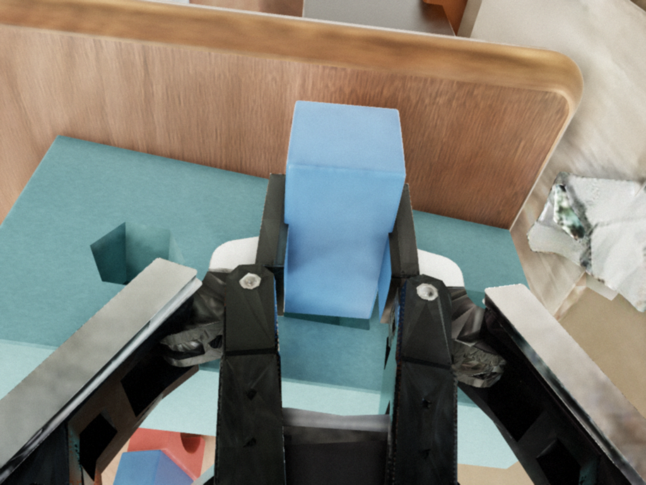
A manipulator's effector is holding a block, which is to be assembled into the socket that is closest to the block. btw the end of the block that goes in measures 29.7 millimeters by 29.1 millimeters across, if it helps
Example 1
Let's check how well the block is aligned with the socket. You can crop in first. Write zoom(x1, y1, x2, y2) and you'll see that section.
zoom(200, 50, 500, 350)
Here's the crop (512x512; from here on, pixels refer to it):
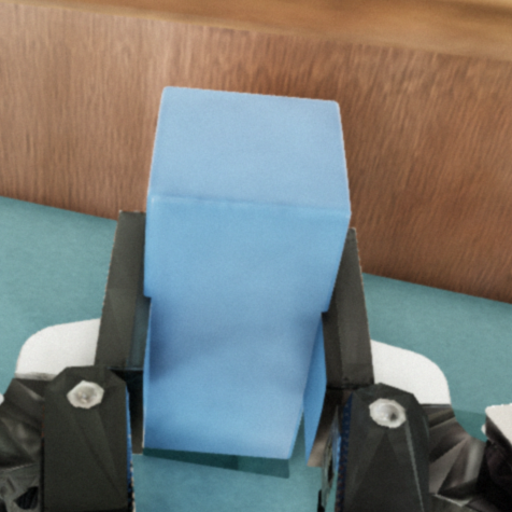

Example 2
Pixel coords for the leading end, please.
[217, 394]

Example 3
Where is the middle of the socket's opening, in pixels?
[215, 404]

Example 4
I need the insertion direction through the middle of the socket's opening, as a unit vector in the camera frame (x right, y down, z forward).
[-0.26, 0.66, 0.70]

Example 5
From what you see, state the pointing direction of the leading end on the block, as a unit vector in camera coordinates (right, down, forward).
[-0.07, 0.69, 0.72]

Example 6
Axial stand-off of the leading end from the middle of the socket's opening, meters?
0.003 m

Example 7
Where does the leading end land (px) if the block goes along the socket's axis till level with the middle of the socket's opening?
[213, 404]

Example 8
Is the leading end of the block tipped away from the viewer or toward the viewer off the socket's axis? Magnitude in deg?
4° away

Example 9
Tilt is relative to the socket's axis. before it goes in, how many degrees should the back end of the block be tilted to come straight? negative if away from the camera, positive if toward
-4°

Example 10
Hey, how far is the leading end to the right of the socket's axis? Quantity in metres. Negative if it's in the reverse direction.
0.000

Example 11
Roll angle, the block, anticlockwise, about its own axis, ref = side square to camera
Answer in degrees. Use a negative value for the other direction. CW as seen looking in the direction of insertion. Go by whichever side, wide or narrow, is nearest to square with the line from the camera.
3

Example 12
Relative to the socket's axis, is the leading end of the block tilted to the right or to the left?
right

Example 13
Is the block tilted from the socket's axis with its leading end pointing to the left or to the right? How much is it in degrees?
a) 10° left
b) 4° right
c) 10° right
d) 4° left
c

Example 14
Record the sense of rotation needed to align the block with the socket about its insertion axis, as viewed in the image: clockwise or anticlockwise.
anticlockwise

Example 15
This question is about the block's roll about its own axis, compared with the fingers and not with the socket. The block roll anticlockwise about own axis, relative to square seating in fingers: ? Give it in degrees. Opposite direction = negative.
-1
